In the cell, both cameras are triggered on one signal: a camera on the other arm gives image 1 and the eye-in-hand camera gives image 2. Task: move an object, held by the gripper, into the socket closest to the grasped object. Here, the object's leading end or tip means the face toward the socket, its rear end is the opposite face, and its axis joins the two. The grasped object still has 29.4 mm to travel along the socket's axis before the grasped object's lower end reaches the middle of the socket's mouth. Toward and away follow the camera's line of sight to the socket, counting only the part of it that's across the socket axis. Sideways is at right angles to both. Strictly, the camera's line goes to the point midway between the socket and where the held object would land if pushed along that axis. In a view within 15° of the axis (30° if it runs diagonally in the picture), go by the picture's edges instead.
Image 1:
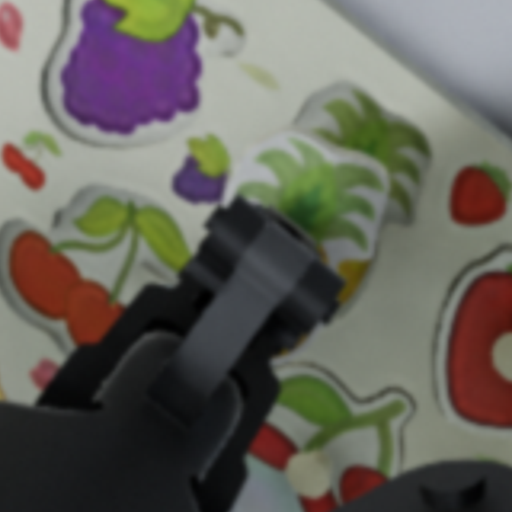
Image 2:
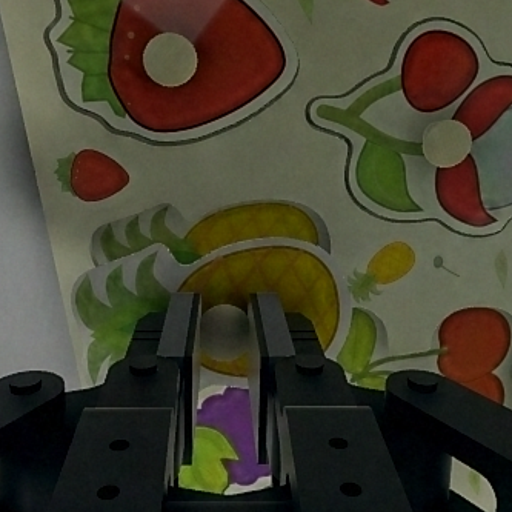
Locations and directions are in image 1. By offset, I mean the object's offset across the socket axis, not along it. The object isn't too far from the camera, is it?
No, it isn't.
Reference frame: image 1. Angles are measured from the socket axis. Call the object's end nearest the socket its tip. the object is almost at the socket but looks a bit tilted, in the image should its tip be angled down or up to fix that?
its tip should be angled down.
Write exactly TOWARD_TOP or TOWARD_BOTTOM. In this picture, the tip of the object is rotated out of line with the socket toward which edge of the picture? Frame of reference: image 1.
TOWARD_TOP
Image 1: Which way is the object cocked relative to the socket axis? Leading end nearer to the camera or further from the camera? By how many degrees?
Further, 7°
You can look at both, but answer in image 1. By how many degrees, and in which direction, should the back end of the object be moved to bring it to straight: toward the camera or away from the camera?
7°, away from the camera
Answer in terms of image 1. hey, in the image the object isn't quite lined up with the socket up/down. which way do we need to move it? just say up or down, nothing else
up
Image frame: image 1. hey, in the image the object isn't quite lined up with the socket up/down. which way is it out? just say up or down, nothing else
down
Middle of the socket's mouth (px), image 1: (327, 209)
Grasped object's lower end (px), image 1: (282, 250)
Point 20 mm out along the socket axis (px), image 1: (292, 233)
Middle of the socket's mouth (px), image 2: (214, 264)
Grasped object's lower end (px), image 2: (214, 313)
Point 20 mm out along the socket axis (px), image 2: (215, 300)
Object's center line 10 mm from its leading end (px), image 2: (214, 320)
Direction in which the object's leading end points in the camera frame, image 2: [-0.06, 0.03, 1.00]
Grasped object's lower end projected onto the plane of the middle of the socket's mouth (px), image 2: (213, 258)
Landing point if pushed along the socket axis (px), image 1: (333, 213)
